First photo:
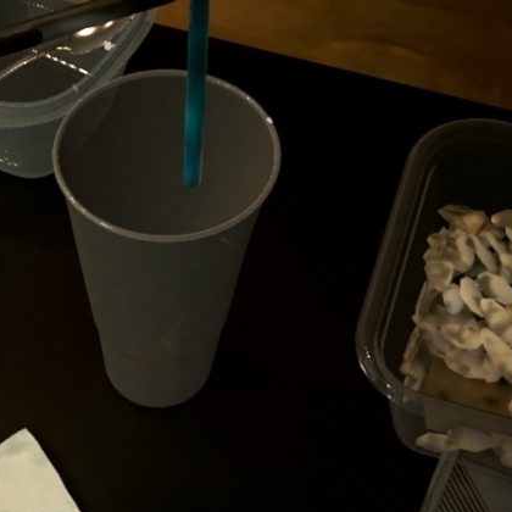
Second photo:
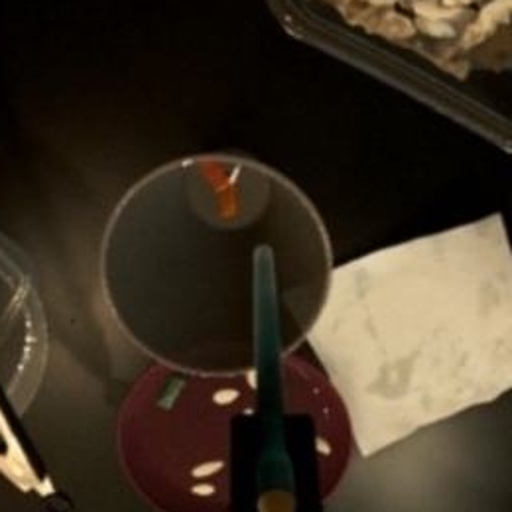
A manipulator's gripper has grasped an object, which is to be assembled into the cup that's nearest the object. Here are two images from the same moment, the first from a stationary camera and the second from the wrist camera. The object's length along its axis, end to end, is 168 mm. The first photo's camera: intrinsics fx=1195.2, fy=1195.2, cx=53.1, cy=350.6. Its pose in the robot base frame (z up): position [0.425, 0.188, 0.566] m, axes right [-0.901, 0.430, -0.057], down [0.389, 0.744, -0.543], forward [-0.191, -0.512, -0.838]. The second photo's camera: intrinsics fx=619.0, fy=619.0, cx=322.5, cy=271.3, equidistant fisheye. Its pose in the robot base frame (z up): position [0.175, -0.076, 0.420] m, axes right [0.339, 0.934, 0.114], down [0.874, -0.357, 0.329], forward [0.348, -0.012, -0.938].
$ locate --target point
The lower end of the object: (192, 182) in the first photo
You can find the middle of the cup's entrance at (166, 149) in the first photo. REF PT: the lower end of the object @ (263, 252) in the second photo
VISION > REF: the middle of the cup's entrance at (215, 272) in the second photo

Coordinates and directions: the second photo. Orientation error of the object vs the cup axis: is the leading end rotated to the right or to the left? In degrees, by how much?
right, 1 degree
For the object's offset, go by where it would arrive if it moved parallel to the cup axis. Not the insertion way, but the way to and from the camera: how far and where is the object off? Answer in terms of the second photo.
9.7 mm too close to the camera
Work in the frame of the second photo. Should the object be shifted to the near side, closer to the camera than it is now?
No
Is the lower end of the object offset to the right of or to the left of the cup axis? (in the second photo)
right
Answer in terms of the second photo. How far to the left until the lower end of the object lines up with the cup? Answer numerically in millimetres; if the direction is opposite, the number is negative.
19.6
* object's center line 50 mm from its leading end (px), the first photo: (195, 96)
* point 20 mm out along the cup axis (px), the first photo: (167, 117)
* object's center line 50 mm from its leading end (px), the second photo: (265, 298)
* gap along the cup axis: 0.4 mm
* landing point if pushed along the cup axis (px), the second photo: (263, 252)
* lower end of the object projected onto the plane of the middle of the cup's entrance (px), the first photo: (192, 183)
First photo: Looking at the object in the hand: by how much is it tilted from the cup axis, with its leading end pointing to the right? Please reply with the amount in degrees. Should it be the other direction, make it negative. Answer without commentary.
1
